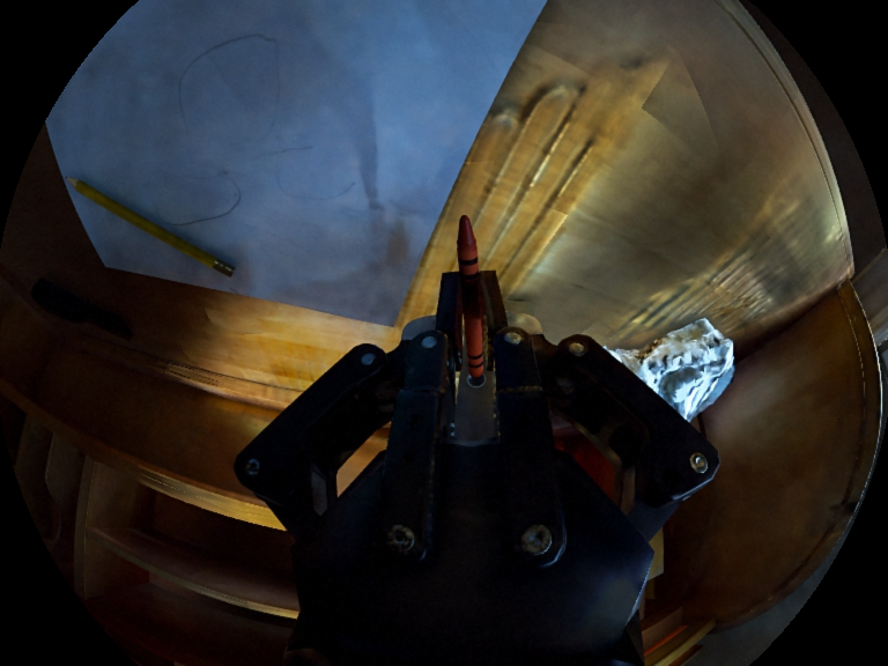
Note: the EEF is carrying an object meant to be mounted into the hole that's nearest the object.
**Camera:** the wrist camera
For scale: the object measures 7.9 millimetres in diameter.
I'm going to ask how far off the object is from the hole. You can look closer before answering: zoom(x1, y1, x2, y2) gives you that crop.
zoom(410, 330, 530, 450)
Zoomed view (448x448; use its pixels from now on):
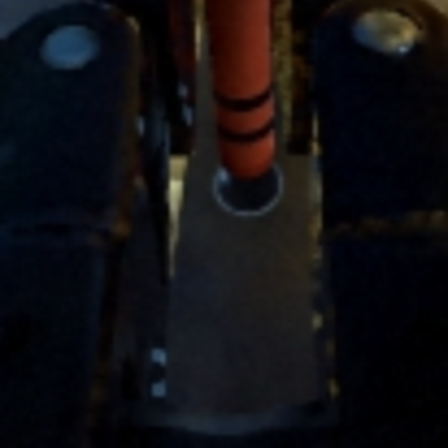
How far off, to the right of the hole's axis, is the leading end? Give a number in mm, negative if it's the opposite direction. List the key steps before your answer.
Leading end at [246, 159], hole at [248, 184]
Gap along the axis ≈ 9.1 mm
Pushed straight in, it lands at [249, 185]
Its miss has a component of 1.1 px to the right
Scale that way ≈ 6.71 px/mm
Offset = 1.1 / 6.71 = 0.2 mm
So: 0.2
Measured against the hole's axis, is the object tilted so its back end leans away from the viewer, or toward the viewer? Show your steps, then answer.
Leading end at [246, 159]
20 mm back along its center line: [240, 60]
If it were straight, that would be at [237, 93]
The difference has a component of 35.6 px away from the viewer
At about 6.72 px/mm, that's 35.6 / 6.72 = 5.3 mm
Its back end leans asin(5.3 / 20) = 15° that way, so its leading end points toward the viewer
So: away
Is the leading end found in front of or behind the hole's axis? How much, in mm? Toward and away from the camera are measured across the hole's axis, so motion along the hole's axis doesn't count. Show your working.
Leading end at [246, 159], hole at [248, 184]
Gap along the axis ≈ 9.1 mm
Pushed straight in, it lands at [249, 185]
Its miss has a component of 1.5 px toward the viewer
Scale that way ≈ 6.06 px/mm
Offset = 1.5 / 6.06 = 0.2 mm
So: in front, 0.2 mm
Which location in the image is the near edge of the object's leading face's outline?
[249, 179]
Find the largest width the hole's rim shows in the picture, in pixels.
62 px
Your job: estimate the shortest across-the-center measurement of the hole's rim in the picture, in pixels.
56 px
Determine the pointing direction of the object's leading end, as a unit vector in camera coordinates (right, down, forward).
[0.11, 0.74, 0.66]
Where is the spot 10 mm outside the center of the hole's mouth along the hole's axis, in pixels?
[244, 156]
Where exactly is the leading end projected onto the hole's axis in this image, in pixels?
[245, 158]
